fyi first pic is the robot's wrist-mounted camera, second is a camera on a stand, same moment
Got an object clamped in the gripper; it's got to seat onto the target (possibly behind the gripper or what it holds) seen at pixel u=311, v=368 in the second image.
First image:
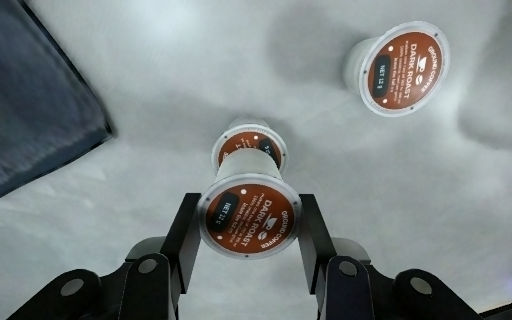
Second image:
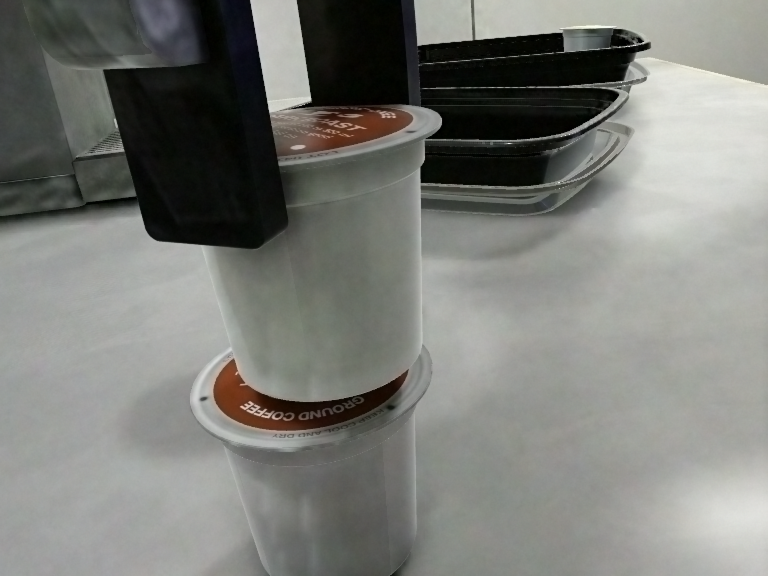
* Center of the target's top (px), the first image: [250, 161]
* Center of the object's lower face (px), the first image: [248, 174]
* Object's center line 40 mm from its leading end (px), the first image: [250, 214]
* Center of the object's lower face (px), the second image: [330, 353]
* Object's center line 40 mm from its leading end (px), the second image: [301, 156]
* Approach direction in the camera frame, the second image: [0.10, 0.91, 0.41]
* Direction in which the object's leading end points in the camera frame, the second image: [0.10, 0.91, 0.40]
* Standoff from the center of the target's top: 5 mm
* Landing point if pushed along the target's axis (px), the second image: [334, 375]
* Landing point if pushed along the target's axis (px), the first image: [248, 170]
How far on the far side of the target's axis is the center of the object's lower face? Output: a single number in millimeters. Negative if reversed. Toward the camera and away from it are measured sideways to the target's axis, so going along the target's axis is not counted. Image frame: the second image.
-4
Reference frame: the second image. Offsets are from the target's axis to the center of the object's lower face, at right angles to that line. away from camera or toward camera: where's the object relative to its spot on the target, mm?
toward camera, 4 mm
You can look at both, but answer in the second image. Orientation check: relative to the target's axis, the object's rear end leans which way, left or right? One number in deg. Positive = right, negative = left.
0
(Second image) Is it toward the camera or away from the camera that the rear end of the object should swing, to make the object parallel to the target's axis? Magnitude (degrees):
Toward, 1°
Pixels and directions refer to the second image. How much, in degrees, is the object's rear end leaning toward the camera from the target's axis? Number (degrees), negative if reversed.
-1
